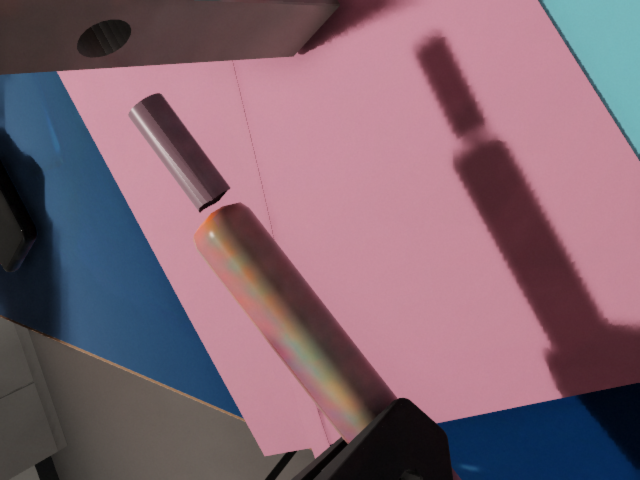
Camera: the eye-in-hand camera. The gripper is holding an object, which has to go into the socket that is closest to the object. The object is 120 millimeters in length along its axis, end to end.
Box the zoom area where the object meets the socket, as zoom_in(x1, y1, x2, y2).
zoom_in(20, 0, 320, 300)
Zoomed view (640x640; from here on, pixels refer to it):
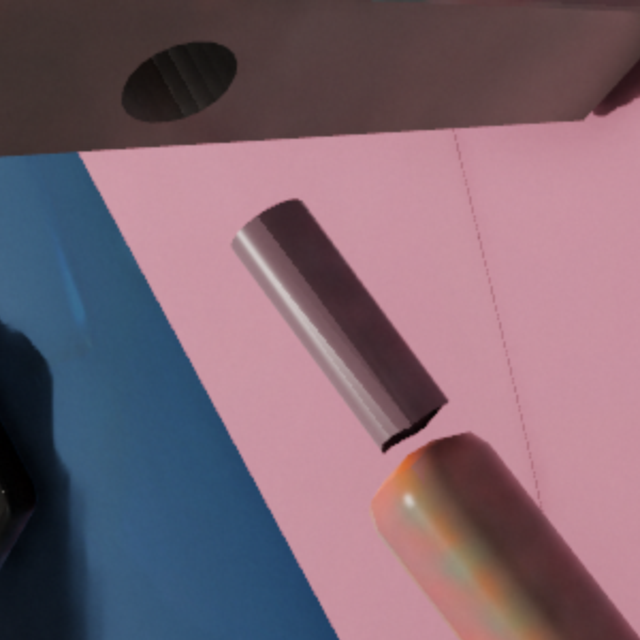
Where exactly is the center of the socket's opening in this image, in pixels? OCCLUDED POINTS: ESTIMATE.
(180, 83)
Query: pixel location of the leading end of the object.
(266, 224)
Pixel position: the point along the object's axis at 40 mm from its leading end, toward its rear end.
(502, 530)
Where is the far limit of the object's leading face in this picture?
(273, 237)
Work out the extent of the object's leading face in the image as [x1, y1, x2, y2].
[230, 196, 301, 251]
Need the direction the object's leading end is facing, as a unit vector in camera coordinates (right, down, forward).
[-0.61, -0.79, -0.01]
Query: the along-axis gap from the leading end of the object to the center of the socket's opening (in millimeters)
13.5 mm
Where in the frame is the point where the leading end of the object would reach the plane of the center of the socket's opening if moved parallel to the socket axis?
(206, 115)
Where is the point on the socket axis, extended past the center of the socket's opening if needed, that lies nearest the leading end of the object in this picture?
(244, 198)
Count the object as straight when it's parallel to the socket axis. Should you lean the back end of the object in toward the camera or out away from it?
toward
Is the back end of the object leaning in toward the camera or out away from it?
away
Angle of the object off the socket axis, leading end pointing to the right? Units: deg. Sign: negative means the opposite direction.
-8.6
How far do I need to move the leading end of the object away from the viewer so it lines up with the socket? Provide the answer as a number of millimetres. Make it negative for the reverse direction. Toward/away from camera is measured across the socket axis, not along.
-7.4
